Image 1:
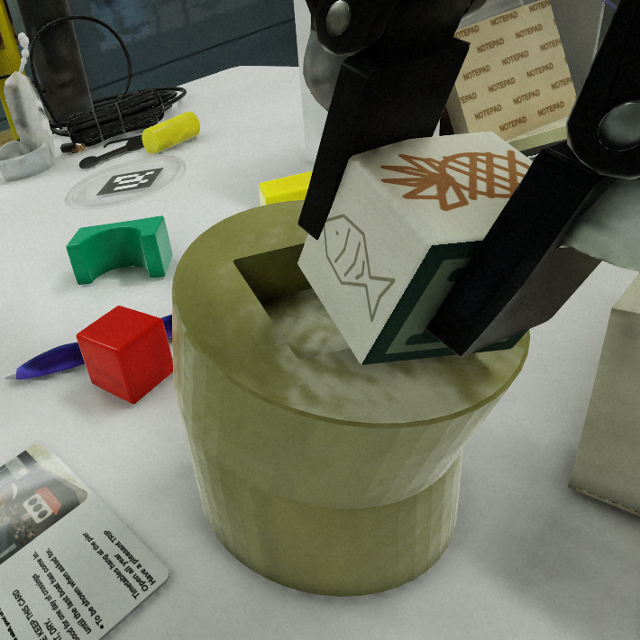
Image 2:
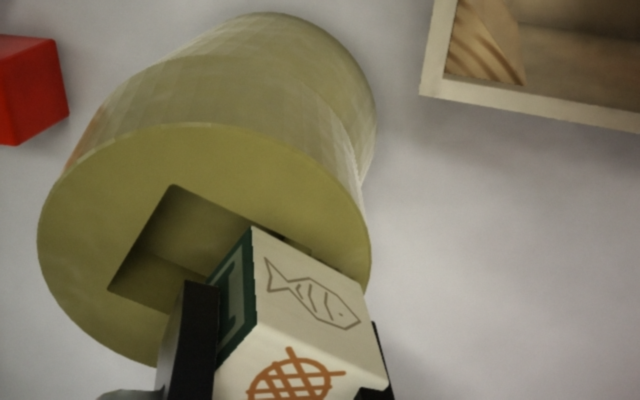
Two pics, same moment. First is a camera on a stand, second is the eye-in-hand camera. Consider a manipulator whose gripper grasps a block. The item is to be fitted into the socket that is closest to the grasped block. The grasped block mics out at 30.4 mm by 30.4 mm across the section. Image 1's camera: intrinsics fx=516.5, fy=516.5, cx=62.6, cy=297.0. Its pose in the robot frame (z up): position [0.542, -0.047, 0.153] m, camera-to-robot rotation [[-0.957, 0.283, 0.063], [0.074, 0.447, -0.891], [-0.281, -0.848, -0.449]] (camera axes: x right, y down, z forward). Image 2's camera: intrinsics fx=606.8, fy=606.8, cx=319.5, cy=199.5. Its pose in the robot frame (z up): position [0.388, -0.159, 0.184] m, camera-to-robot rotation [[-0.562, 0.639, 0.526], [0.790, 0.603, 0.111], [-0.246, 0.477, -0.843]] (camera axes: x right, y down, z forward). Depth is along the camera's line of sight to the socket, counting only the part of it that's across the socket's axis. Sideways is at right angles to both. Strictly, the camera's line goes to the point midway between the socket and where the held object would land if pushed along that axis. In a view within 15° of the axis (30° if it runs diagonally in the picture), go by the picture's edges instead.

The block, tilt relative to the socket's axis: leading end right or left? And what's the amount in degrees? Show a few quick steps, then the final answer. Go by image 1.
Leading end at (394, 303)
30 mm back along its center line: (462, 182)
If it were straight, that would be at (443, 182)
The difference has a component of 19.1 px right
At about 6.95 px/mm, that's 19.1 / 6.95 = 2.7 mm
Its tail end leans asin(2.7 / 30) = 5° that way, so its leading end points left
So: 5 degrees left
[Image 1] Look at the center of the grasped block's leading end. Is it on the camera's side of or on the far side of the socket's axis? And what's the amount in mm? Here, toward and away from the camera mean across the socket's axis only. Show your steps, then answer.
Image 1: leading end at (394, 303), socket at (332, 288)
Image 2: leading end at (268, 299), socket at (208, 270)
Let g be the gap along the axis, d the offset away from image 1's camera, and s the offset to the right in image 1
s ≈ 12.6 mm
In image 1 it looks -0.4 mm out along the axis: 0.74 g + 0.67 d - 0.04 s = -0.4
In image 2 it looks 4.7 mm out along the axis: 0.67 g - 0.66 d - 0.34 s = 4.7
Solving: g = 6.5 mm, d = -7.0 mm
So: 7.0 mm to the camera's side
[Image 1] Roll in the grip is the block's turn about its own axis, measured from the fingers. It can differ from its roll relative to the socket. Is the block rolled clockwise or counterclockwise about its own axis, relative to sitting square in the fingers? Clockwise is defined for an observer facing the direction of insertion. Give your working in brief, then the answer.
Across its leading end, its midline runs from (359, 257) to (436, 359)
Square in the fingers, that would run from (343, 260) to (454, 354)
So it's rolled about 15° clockwise
So: Clockwise
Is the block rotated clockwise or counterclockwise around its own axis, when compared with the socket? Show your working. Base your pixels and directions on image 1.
Across its leading end, its midline runs from (359, 257) to (436, 359)
Matched to the socket, that would run from (353, 258) to (443, 358)
So it's rolled about 5° clockwise
So: Clockwise
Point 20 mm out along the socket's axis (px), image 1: (351, 221)
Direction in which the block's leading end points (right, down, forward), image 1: [0.06, 0.70, 0.71]
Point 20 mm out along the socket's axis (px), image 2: (197, 335)
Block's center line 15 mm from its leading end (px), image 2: (272, 347)
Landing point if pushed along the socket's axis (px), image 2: (269, 280)
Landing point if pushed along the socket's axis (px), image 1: (385, 323)
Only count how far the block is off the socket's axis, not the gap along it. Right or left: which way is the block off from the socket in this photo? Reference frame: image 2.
It's off to the right.
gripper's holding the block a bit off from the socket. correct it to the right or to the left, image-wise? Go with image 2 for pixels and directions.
to the left
